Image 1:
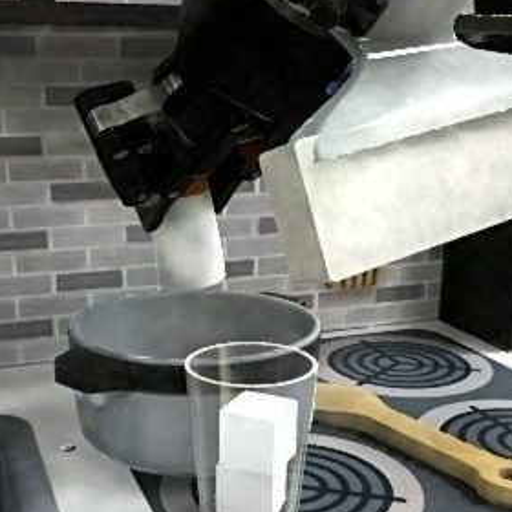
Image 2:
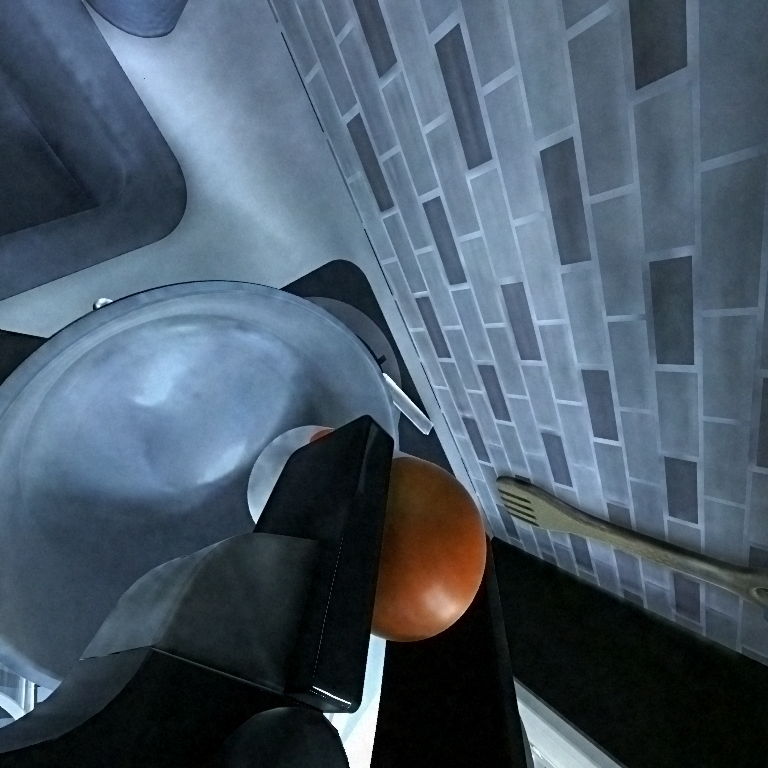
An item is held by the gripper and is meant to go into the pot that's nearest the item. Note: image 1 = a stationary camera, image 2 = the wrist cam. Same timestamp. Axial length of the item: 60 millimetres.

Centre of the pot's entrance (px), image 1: (195, 319)
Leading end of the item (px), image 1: (192, 280)
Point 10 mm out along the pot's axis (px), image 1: (194, 300)
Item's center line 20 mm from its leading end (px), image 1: (186, 242)
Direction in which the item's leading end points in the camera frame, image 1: [0.12, 0.93, 0.35]
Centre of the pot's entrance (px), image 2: (254, 484)
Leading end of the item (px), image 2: (307, 483)
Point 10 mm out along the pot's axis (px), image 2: (266, 494)
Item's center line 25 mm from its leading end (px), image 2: (347, 507)
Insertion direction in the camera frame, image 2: [-0.64, -0.08, 0.77]
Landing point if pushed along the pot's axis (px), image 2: (282, 467)
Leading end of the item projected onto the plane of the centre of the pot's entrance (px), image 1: (192, 314)
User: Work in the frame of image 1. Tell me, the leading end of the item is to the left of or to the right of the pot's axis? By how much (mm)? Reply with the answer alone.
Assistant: 1.2 mm left
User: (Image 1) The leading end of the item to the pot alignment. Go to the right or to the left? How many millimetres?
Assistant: 1.2 mm right
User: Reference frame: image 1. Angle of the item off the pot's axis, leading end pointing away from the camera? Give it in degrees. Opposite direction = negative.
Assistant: 4.1
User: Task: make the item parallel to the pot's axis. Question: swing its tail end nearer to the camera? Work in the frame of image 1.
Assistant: No
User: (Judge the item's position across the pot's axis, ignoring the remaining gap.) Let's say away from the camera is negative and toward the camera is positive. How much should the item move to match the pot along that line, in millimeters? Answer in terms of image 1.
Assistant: +9.9 mm
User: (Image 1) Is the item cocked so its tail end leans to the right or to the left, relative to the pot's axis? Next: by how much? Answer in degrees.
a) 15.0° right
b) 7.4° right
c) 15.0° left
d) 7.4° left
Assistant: d
